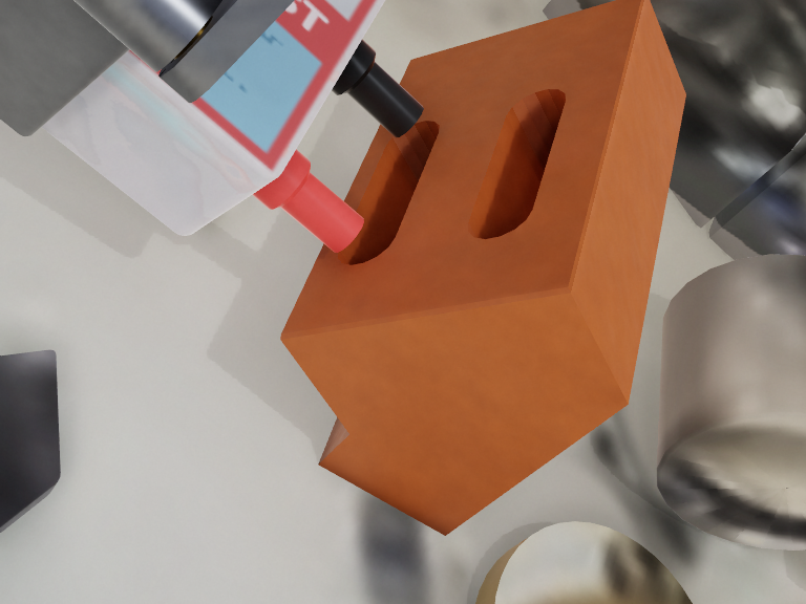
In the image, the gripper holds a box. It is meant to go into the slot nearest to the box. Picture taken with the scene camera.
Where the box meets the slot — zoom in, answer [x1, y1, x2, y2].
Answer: [120, 0, 510, 390]
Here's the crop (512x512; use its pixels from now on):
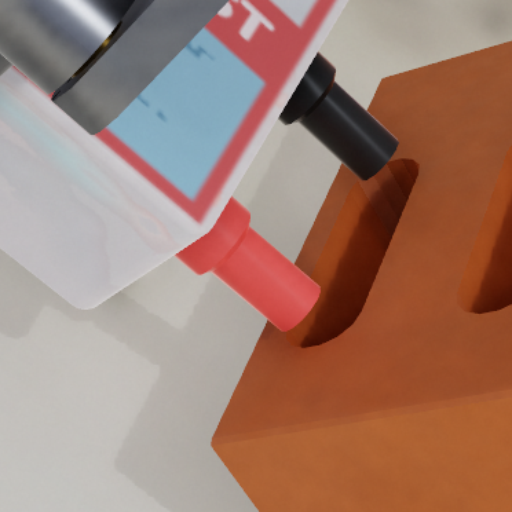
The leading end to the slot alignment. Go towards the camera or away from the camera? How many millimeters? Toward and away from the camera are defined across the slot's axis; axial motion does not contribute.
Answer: 0 mm
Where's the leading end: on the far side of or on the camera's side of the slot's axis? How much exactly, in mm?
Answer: 0 mm
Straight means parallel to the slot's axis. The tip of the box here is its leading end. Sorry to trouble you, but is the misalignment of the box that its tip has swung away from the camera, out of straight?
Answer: No
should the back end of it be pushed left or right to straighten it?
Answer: right
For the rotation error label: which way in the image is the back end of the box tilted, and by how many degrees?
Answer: Left, 17.1°
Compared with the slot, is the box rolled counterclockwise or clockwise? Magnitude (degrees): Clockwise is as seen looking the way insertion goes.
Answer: 9.1 degrees clockwise
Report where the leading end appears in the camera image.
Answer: (341, 231)
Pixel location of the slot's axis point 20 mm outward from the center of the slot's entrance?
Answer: (288, 135)
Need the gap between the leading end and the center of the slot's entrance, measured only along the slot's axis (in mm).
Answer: 3
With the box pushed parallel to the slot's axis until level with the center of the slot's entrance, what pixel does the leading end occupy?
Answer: (352, 249)
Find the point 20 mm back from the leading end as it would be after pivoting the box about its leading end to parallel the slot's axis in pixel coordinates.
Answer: (273, 117)
